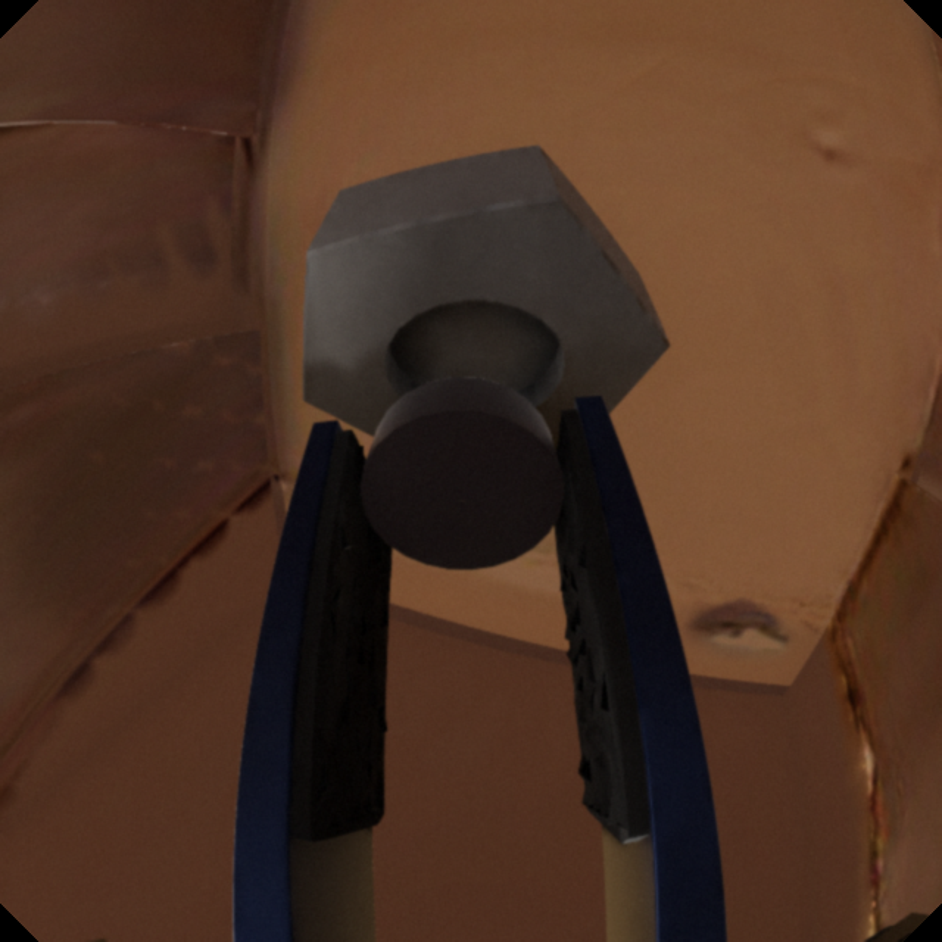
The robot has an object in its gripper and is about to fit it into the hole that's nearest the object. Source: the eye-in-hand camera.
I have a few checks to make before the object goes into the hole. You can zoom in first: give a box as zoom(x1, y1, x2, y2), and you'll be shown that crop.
zoom(230, 150, 630, 550)
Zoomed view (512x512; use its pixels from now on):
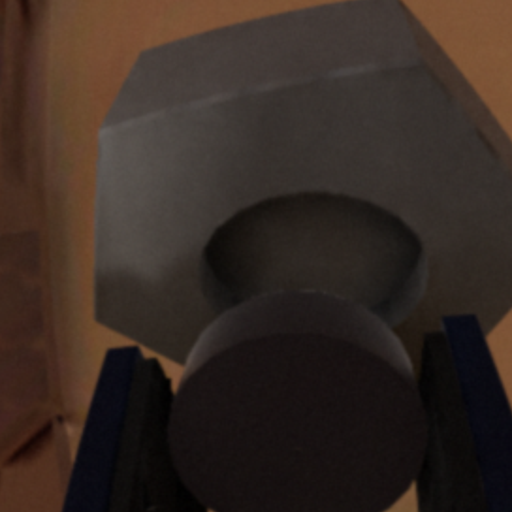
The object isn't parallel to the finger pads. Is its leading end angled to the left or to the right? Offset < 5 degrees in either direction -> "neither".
neither
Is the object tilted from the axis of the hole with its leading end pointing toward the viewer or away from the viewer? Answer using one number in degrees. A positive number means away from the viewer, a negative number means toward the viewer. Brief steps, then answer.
If it were straight, the object would be seen about 58° from end-on
It's seen about 34° from end-on
Its back end leans 58 - 34 = 24° toward the viewer, so its leading end points away from the viewer
=> +24
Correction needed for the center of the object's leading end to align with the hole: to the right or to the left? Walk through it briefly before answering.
Leading end at (298, 393), hole at (313, 282)
Gap along the axis ≈ 18.5 mm
Pushed straight in, it lands at (299, 281)
Its miss has a component of 13.8 px to the left
Scale that way ≈ 7.14 px/mm
Offset = 13.8 / 7.14 = 1.9 mm
=> right
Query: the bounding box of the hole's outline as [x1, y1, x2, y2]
[197, 192, 428, 349]
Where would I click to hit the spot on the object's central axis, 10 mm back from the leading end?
(297, 446)
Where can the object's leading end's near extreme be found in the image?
(298, 287)
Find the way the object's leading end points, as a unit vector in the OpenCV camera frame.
[0.00, -0.59, 0.81]
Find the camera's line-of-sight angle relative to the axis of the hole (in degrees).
47 degrees
